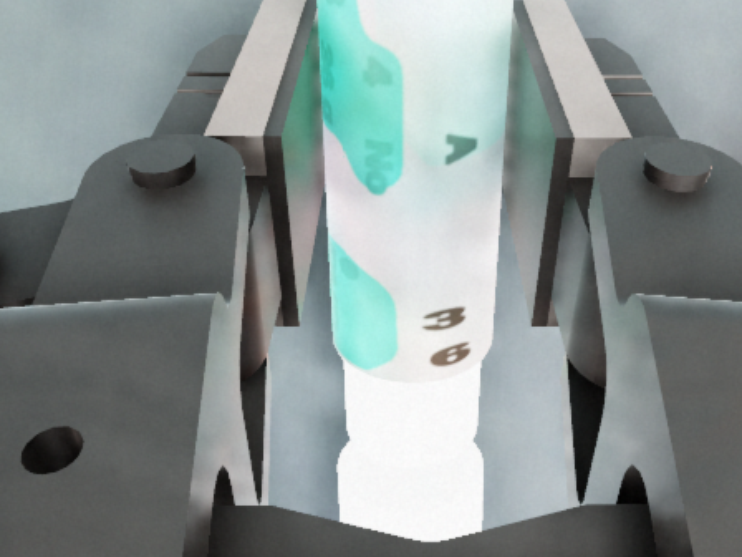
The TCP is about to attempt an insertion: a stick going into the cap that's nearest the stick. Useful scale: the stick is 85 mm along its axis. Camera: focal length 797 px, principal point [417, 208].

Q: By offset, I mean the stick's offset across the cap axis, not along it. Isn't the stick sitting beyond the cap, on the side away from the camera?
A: No
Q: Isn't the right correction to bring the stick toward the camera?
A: No
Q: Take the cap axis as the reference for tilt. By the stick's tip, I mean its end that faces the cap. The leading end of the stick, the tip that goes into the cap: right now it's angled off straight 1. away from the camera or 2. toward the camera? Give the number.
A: 1
